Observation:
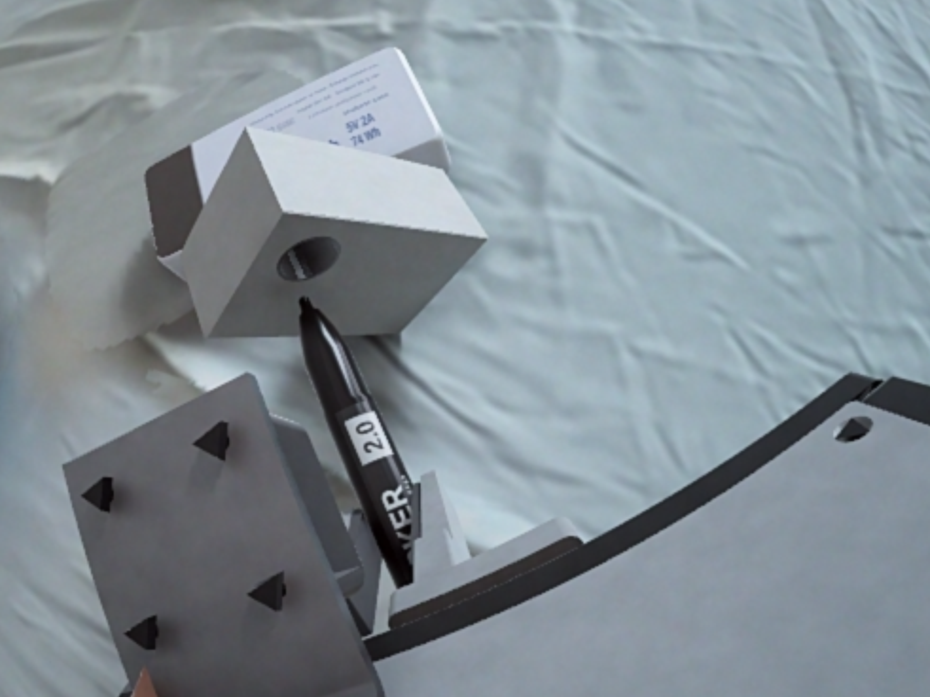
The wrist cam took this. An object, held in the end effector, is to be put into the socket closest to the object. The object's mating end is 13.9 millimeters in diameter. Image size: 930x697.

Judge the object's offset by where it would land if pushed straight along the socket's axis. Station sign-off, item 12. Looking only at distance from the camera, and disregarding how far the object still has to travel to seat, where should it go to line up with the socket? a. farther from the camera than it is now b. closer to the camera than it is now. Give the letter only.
b
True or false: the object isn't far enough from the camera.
False
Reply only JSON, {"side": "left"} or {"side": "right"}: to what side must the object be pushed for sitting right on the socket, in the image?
{"side": "right"}
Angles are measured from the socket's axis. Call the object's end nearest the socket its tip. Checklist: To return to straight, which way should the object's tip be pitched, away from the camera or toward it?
The tip should be pitched 3° away from the camera.
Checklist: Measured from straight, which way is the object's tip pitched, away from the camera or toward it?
The tip is pitched 3° toward the camera.
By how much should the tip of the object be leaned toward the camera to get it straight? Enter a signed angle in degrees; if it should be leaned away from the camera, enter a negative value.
-3°
